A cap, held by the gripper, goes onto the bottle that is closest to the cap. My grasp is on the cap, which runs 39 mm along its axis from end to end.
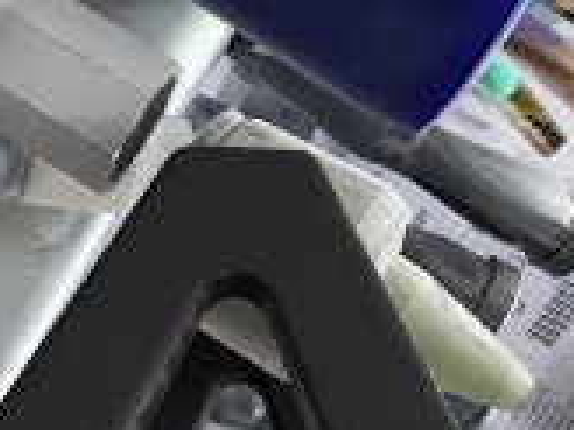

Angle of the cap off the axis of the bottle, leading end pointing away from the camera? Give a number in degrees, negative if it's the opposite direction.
15

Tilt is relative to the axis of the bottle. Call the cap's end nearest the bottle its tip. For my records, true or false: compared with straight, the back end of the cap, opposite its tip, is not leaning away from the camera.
True

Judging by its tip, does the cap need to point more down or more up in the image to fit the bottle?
up

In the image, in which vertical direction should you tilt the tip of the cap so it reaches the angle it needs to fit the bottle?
Up

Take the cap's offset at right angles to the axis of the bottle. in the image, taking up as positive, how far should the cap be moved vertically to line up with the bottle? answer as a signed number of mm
+4.0 mm

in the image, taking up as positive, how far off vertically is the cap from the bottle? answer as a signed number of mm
-4.0 mm

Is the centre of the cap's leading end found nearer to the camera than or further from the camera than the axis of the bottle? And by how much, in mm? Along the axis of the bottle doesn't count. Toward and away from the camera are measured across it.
Hard to tell from this view: somewhere between 10.0 mm nearer and 2.0 mm further. I'd look again from closer, or from another side.

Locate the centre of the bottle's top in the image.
[143, 129]

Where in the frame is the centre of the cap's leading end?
[192, 200]

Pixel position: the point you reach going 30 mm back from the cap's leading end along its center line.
[441, 339]

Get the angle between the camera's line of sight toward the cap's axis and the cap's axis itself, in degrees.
73°

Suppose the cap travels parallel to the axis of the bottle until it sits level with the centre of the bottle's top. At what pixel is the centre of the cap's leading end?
[125, 159]

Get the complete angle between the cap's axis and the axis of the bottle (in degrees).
15°
